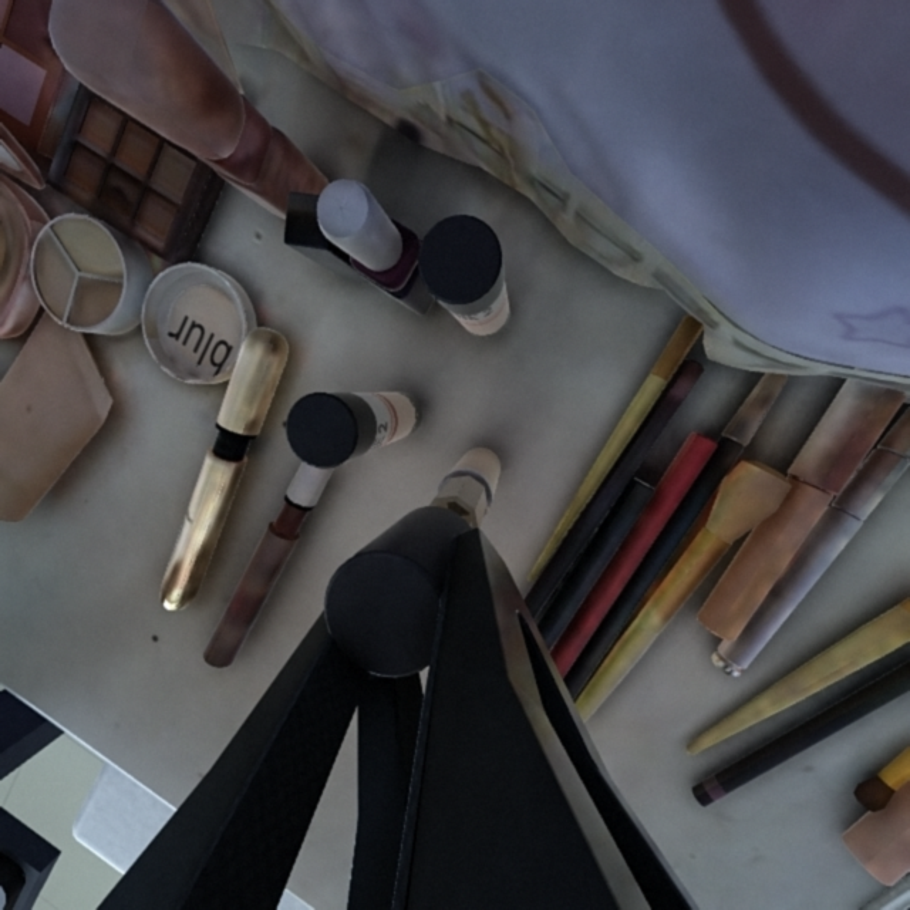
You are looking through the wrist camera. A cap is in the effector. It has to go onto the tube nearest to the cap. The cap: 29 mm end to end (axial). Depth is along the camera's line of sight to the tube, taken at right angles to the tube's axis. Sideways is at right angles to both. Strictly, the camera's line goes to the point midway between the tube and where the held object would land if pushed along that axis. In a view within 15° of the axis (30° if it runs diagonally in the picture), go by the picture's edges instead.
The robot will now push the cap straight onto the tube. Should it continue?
No. Tilt the cap's rear end 3.6 degrees right, pivoting on its leading end. Then slide it straight on.
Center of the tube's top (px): (449, 523)
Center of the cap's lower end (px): (435, 549)
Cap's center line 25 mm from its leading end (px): (393, 604)
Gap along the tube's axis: 1.71 cm
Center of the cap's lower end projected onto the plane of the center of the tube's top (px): (449, 524)
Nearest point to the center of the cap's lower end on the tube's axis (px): (435, 549)
